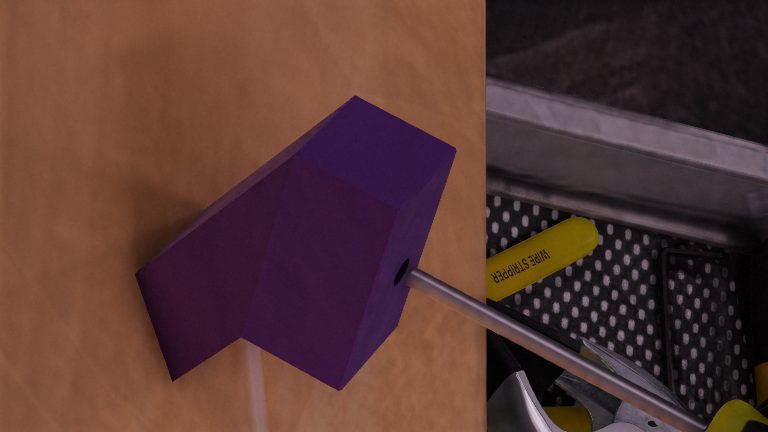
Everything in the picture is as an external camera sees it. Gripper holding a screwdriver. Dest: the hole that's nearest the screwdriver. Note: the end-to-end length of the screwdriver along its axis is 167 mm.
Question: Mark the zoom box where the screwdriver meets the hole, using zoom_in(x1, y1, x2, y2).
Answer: zoom_in(370, 180, 530, 340)
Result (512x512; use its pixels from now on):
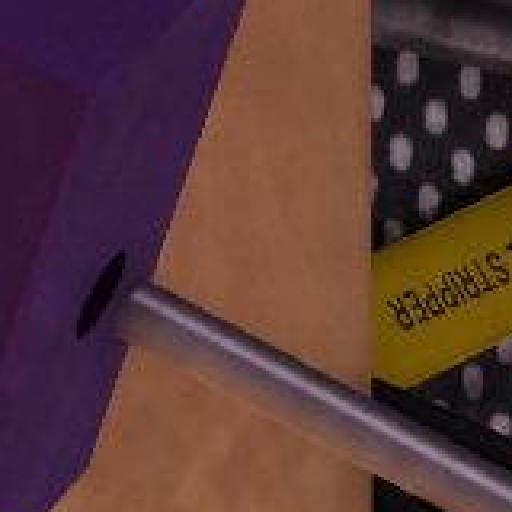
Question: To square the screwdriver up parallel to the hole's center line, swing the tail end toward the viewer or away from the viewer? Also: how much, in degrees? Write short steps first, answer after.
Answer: If it were straight, the screwdriver would be seen about 78° from end-on
It's seen about 77° from end-on
Its tail end leans 78 - 77 = 1° toward the viewer, so its leading end points away from the viewer
Answer: away, 1°
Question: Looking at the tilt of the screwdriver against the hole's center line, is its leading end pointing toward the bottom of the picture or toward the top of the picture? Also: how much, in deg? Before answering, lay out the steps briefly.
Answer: Leading end at [121, 302]
20 mm back along its center line: [361, 428]
If it were straight, that would be at [361, 431]
The difference has a component of 2.4 px toward the top of the picture
At about 13.9 px/mm, that's 2.4 / 13.9 = 0.2 mm
Its tail end leans asin(0.2 / 20) = 1° that way, so its leading end points toward the bottom of the picture
Answer: down, 1°
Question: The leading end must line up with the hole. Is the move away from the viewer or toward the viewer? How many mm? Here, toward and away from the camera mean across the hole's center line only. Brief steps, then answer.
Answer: Leading end at [121, 302], hole at [100, 294]
Gap along the axis ≈ 3.0 mm
Pushed straight in, it lands at [85, 282]
Its miss has a component of 19.1 px toward the viewer
Scale that way ≈ 2.81 px/mm
Offset = 19.1 / 2.81 = 6.8 mm
Answer: away, 6.8 mm
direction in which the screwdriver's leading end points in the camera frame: [-0.86, -0.45, 0.24]
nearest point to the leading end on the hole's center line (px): [136, 313]
